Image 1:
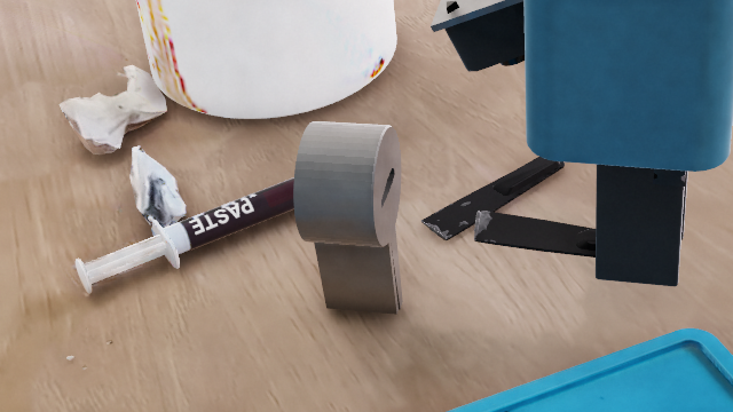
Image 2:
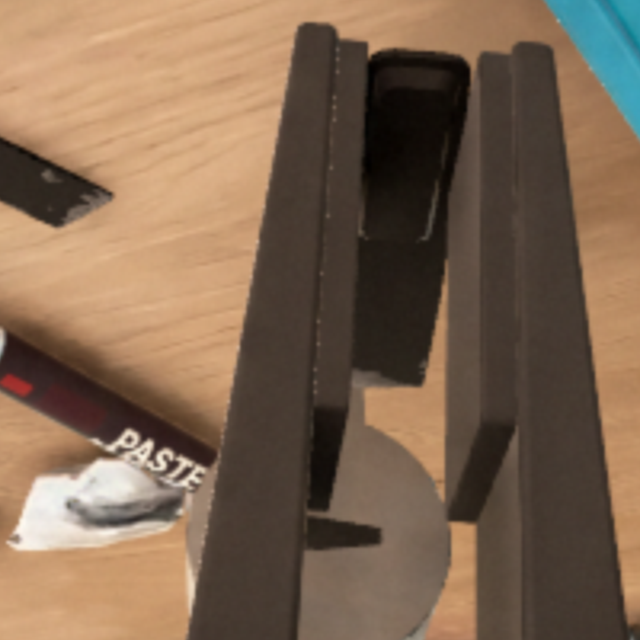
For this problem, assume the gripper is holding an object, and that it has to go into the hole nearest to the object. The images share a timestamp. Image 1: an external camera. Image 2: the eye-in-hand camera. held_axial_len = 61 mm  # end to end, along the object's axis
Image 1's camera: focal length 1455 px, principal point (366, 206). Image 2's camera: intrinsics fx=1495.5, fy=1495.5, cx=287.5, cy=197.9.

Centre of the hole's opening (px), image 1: (387, 186)
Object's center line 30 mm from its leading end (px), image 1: (572, 238)
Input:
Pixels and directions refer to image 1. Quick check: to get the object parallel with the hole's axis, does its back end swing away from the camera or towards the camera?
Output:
Towards
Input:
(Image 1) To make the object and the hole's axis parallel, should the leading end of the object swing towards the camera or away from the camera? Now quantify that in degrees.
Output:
Away, 3°
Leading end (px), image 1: (473, 224)
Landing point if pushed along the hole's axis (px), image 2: (347, 471)
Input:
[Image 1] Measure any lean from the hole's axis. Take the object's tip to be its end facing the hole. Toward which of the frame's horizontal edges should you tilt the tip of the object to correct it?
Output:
Toward the bottom edge
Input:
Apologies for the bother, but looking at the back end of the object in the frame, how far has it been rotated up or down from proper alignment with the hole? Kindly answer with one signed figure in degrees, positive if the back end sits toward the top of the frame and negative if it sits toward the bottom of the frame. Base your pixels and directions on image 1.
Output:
-4°
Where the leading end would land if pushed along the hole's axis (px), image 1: (388, 218)
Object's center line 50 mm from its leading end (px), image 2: (410, 132)
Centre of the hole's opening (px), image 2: (319, 533)
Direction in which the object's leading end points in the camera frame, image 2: [-0.06, 0.63, 0.78]
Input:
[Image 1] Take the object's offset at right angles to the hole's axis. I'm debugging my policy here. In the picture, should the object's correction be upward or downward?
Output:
Upward
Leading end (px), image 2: (363, 387)
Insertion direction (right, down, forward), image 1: [-0.97, -0.07, 0.24]
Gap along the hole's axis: 26.7 mm
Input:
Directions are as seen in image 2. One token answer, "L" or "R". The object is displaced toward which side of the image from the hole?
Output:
R
